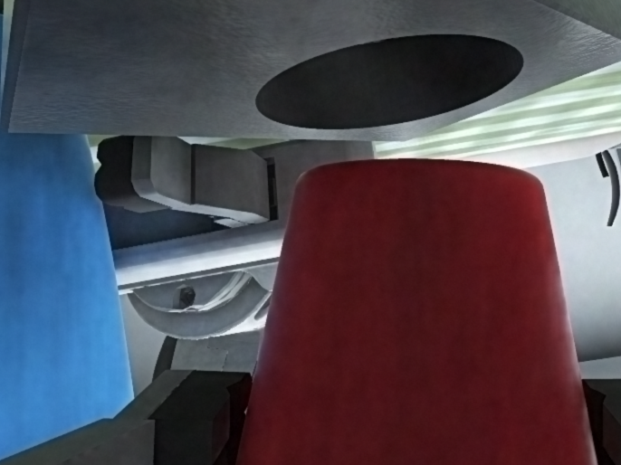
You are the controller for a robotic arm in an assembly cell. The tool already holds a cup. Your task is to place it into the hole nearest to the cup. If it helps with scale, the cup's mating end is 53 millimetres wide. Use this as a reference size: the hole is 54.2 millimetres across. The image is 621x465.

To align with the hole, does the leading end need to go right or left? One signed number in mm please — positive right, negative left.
-2.4

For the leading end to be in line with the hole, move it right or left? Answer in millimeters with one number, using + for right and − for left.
-2.4

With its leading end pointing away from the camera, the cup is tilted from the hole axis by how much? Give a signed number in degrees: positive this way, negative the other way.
3

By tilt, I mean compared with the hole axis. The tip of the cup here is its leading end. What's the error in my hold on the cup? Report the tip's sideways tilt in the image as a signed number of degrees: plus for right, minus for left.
10°

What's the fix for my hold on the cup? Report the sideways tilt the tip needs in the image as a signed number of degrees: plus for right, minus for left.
-10°
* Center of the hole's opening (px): (391, 93)
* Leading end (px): (418, 179)
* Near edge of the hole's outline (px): (380, 40)
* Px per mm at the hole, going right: 4.8
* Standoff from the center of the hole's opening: 18.4 mm
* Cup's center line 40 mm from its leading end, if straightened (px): (456, 398)
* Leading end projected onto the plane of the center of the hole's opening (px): (403, 92)
